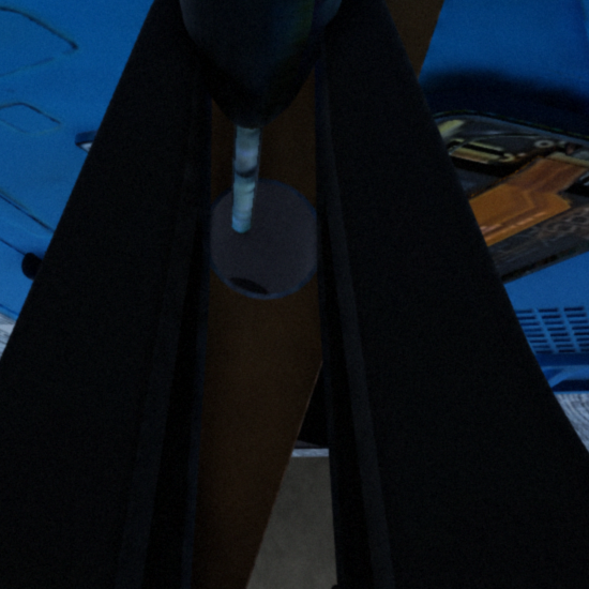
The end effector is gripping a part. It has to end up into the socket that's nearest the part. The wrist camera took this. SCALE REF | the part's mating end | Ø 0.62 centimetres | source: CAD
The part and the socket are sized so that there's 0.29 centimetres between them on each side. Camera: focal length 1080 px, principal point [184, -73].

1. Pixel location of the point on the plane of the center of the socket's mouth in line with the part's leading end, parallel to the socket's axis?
[240, 232]
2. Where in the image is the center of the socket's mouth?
[263, 236]
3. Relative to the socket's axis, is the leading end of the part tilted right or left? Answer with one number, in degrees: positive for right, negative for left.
3
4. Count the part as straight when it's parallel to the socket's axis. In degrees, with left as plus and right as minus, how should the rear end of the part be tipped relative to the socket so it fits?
-3°
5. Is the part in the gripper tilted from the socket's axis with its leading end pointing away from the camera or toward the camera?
away
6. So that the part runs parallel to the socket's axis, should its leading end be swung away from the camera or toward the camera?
toward
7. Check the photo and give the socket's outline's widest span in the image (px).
115 px
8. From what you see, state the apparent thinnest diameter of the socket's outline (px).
109 px
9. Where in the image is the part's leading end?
[241, 229]
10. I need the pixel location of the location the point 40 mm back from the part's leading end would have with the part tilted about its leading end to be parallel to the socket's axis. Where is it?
[282, 60]
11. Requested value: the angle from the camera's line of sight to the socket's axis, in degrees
19°
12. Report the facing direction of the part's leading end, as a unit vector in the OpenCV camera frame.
[0.02, 0.54, 0.84]
